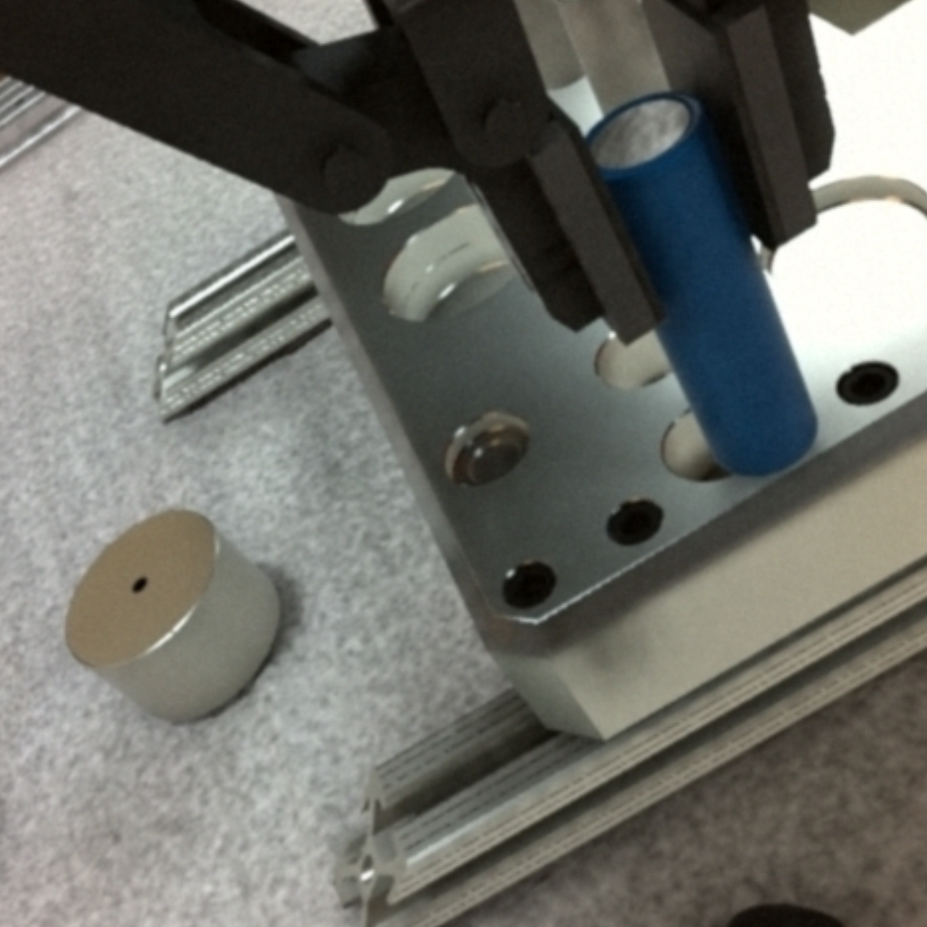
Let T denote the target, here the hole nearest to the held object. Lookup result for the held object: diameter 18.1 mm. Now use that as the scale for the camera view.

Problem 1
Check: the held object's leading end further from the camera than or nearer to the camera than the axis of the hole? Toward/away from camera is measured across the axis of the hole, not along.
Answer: nearer
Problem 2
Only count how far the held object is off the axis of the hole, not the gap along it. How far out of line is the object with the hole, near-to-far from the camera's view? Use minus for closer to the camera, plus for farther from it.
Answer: -5.9 mm
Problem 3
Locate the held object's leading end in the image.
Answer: (764, 436)
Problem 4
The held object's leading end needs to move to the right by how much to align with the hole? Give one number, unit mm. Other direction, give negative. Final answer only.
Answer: -7.8
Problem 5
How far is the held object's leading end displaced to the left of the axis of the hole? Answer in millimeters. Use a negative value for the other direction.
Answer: -7.8
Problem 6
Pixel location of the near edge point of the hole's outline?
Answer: (729, 475)
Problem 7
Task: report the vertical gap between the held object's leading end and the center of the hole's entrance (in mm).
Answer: 2.1 mm
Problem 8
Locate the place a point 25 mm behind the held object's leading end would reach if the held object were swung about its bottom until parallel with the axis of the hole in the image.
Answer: (724, 333)
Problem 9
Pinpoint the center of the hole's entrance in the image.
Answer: (714, 438)
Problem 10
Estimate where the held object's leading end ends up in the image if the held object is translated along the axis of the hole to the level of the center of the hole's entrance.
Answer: (767, 444)
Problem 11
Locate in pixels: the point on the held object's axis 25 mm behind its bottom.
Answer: (721, 334)
